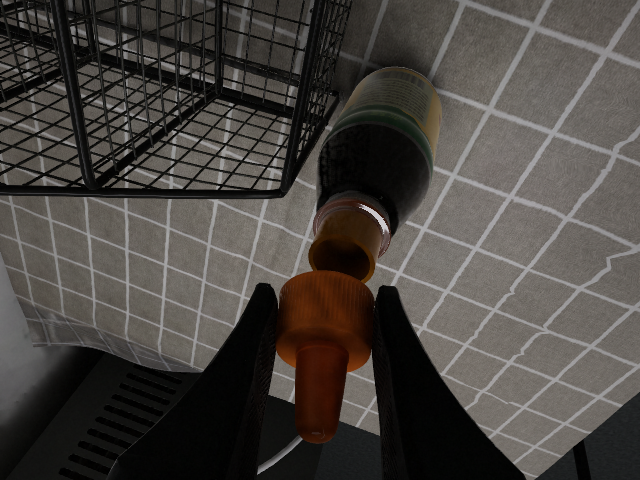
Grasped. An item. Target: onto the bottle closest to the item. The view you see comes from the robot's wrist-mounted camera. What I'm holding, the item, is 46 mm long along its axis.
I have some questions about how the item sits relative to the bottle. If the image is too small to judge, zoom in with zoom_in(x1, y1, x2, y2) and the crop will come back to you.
zoom_in(150, 140, 440, 430)
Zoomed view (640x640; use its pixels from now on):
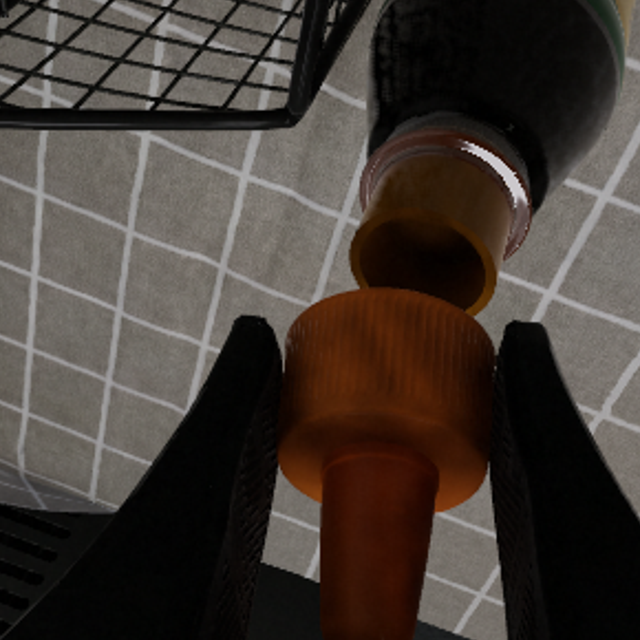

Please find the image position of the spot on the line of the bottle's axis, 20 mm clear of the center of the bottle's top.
(392, 352)

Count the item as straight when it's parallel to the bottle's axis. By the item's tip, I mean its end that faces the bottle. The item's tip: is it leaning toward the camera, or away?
toward

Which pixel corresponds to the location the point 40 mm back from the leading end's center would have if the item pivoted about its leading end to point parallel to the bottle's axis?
(309, 581)

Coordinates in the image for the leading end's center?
(390, 353)

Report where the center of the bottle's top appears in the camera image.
(421, 269)

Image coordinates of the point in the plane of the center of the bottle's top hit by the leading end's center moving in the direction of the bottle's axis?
(419, 270)

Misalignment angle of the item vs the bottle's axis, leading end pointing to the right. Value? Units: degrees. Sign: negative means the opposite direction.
-12
